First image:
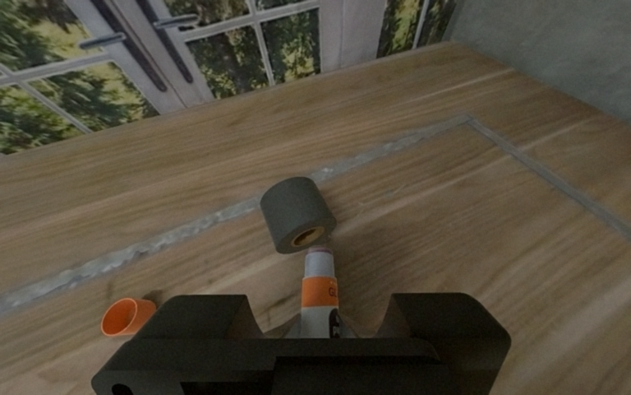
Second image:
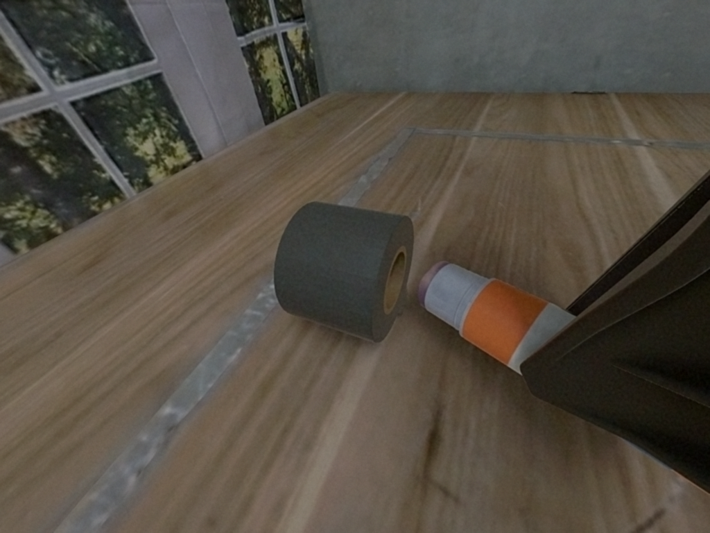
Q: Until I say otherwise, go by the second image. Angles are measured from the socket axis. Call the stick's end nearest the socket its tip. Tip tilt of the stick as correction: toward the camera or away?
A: As correction, the tip should be tilted 22.0° toward the camera.
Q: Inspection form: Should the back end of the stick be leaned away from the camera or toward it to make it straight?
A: The back end should be leaned 22.0° away from the camera.
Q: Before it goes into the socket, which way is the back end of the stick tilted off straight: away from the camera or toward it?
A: The back end is tilted 22.0° toward the camera.
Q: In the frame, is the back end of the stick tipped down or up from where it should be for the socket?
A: down
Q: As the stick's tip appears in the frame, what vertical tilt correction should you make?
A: Tip tilted down
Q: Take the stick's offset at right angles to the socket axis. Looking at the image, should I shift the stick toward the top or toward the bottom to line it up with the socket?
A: Shift it toward the bottom of the image.
